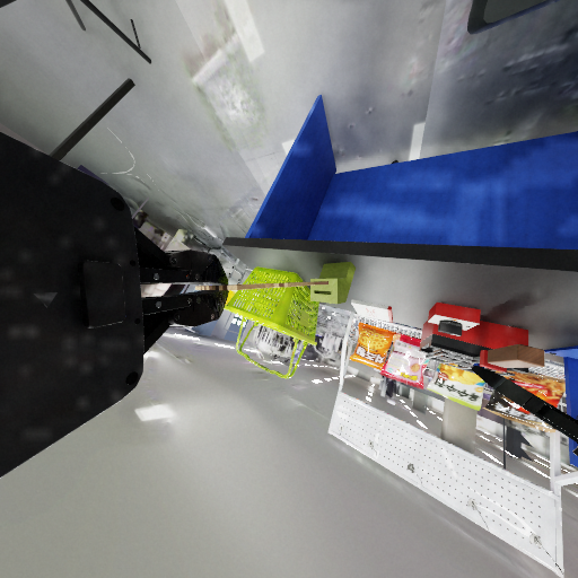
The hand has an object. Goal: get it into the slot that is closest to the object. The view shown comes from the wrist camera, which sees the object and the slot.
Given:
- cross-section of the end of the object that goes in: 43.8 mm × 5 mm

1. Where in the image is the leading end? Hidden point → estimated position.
(313, 282)
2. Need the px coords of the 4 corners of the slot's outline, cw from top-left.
(314, 290), (331, 291), (331, 294), (314, 293)
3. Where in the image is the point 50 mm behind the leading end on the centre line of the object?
(295, 283)
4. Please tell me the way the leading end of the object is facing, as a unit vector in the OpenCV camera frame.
[0.73, -0.05, 0.68]
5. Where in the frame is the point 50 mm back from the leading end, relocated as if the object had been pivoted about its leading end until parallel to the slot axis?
(294, 283)
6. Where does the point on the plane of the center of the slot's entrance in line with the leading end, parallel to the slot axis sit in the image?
(325, 282)
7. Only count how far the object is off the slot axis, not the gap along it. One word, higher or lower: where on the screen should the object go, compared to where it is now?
lower
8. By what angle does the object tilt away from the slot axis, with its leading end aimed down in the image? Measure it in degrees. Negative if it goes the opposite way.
0
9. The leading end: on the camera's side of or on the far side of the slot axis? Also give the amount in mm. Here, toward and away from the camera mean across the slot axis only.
Unclear from this view: probably between 13.0 mm to the camera's side and 0.0 mm. I'd look again from closer, or from another side.
